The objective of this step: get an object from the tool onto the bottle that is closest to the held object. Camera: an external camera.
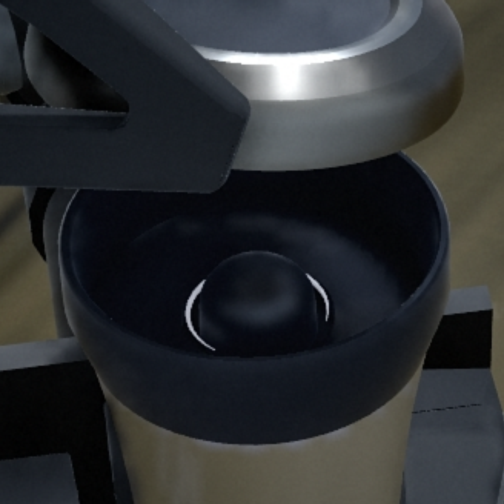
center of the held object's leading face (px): (243, 69)
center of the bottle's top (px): (253, 231)
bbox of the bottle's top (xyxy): [60, 111, 446, 361]
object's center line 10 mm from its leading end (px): (249, 6)
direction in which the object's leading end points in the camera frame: [-0.07, 0.86, 0.51]
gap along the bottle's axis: 31.3 mm
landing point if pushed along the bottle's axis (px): (252, 233)
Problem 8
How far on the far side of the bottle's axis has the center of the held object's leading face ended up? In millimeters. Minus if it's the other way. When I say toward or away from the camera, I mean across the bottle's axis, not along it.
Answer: -0.6
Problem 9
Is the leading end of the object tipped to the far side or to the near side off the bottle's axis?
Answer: near side
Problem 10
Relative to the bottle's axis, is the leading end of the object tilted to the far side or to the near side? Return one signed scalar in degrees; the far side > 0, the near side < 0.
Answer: -12
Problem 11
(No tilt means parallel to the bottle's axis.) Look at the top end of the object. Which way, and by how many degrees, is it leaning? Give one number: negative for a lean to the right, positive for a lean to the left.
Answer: -7°
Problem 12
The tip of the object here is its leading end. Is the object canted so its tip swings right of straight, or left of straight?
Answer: Left
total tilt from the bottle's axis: 14 deg
